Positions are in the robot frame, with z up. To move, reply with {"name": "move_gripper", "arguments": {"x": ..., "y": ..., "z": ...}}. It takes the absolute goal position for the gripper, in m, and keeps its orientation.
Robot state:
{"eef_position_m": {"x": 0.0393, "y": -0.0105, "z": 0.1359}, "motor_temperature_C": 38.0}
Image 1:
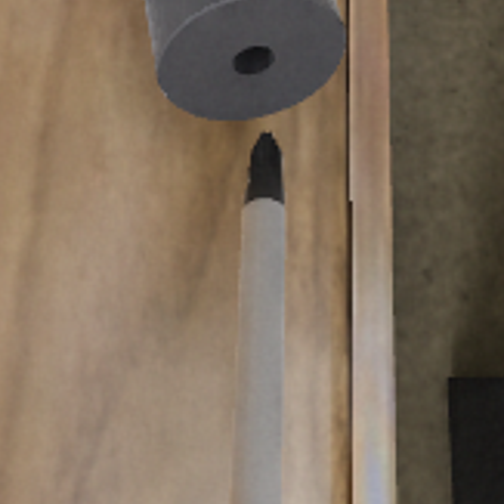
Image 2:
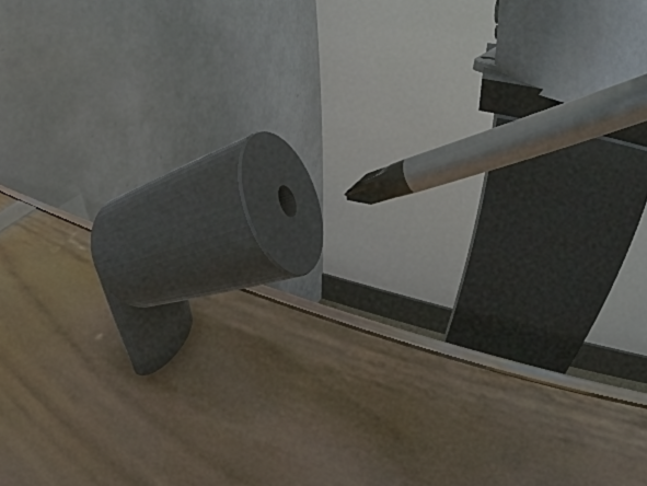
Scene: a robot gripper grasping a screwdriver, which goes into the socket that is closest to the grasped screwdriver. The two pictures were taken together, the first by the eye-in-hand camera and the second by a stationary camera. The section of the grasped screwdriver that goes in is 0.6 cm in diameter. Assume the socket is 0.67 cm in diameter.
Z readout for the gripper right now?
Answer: 0.1359
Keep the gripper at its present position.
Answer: {"name": "move_gripper", "arguments": {"x": 0.0393, "y": -0.0105, "z": 0.1359}}
